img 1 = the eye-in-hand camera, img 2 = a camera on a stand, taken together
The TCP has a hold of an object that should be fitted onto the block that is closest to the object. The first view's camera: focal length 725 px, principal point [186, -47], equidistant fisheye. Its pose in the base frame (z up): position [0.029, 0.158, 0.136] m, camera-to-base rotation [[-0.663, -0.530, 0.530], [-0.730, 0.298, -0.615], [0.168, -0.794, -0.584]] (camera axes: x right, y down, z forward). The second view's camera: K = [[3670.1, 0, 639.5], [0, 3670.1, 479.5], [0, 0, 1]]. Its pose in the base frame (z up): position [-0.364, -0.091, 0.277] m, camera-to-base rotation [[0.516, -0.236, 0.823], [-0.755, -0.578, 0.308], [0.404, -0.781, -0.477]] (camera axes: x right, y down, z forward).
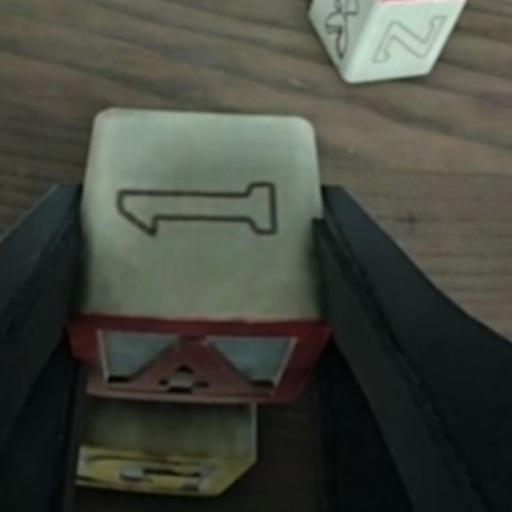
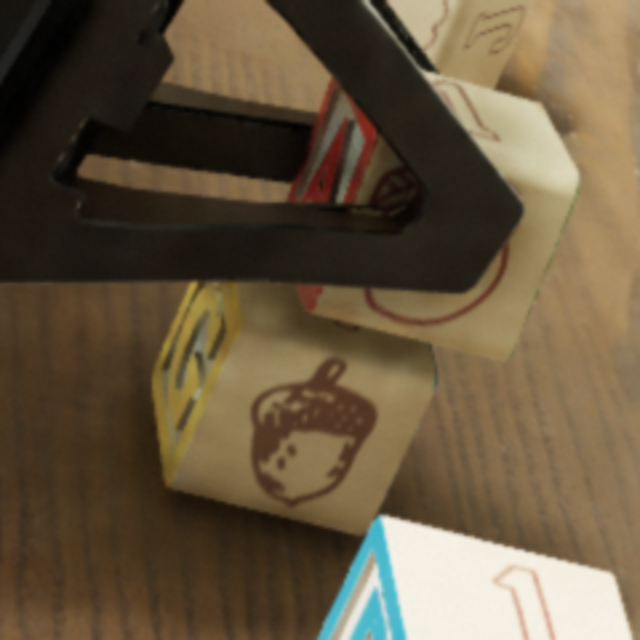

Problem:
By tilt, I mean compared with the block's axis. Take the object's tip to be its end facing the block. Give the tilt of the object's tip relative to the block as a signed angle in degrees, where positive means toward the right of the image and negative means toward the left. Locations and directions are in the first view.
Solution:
+7°
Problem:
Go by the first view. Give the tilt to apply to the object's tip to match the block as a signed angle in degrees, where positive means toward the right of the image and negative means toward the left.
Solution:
-7°
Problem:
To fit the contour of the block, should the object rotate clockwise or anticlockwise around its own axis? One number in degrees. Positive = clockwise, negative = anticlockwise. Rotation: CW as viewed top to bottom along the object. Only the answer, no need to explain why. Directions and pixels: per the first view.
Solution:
0
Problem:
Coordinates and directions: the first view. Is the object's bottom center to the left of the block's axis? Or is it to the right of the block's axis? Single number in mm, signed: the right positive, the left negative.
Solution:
1.5
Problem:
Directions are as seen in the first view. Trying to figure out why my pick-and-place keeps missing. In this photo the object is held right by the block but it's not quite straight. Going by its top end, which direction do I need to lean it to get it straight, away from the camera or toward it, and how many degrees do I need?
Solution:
Away from the camera, 3°
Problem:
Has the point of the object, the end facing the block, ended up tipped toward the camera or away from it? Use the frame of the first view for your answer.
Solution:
Away from it
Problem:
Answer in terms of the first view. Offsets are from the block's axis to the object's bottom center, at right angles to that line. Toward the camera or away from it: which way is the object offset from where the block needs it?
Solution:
Away
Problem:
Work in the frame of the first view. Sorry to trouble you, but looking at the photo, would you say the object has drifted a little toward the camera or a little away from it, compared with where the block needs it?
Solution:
away
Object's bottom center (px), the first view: [192, 310]
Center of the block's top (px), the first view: [161, 360]
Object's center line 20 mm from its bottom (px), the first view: [199, 247]
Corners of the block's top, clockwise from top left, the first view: [77, 262], [254, 283], [256, 460], [51, 442]
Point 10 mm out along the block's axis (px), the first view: [171, 335]
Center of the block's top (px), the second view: [329, 294]
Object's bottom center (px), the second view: [390, 298]
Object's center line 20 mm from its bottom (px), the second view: [438, 174]
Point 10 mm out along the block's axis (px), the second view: [355, 237]
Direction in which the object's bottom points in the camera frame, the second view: [-0.36, 0.85, 0.37]
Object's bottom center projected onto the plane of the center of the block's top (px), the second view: [379, 321]
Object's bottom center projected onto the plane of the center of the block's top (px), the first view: [187, 321]
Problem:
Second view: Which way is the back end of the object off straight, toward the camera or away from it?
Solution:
Away from the camera, by 7°.
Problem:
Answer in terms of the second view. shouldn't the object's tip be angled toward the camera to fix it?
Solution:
no
